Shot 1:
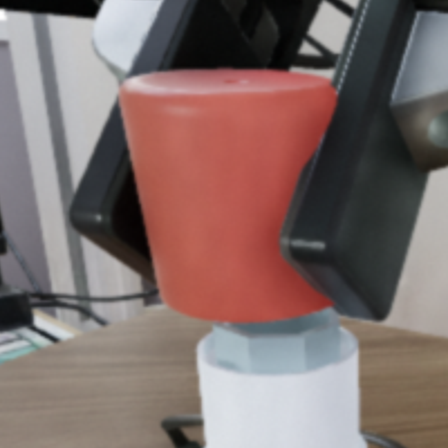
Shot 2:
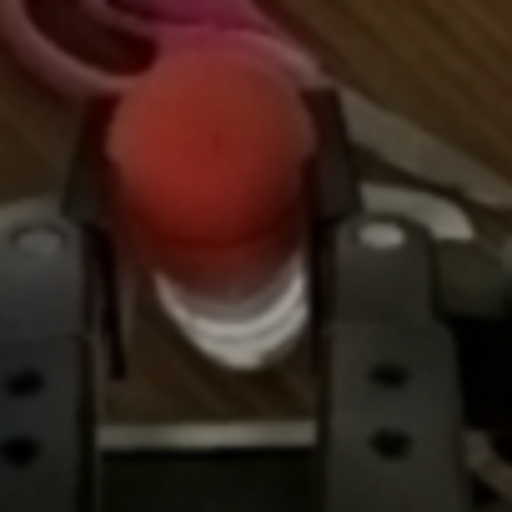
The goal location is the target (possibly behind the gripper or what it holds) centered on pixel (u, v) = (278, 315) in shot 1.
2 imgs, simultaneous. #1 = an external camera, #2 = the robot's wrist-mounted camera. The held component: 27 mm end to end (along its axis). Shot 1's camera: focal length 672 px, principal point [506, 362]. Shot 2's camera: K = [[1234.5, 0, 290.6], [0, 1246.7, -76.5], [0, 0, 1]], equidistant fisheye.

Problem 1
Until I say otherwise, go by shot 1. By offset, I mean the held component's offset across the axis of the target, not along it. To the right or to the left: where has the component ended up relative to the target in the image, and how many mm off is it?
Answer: To the left, 2 mm
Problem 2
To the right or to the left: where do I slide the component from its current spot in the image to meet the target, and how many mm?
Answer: To the right, 2 mm
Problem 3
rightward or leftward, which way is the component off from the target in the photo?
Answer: leftward
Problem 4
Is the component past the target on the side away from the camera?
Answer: No
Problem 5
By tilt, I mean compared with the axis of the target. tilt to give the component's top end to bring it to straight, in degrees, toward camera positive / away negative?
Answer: -4°
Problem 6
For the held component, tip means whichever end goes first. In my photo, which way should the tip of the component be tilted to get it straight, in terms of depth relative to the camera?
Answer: Toward the camera
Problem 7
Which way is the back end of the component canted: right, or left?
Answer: It's canted left.
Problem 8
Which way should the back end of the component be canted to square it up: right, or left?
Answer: It should be canted right.
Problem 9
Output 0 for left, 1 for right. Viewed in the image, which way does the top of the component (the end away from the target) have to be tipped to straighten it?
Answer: 1
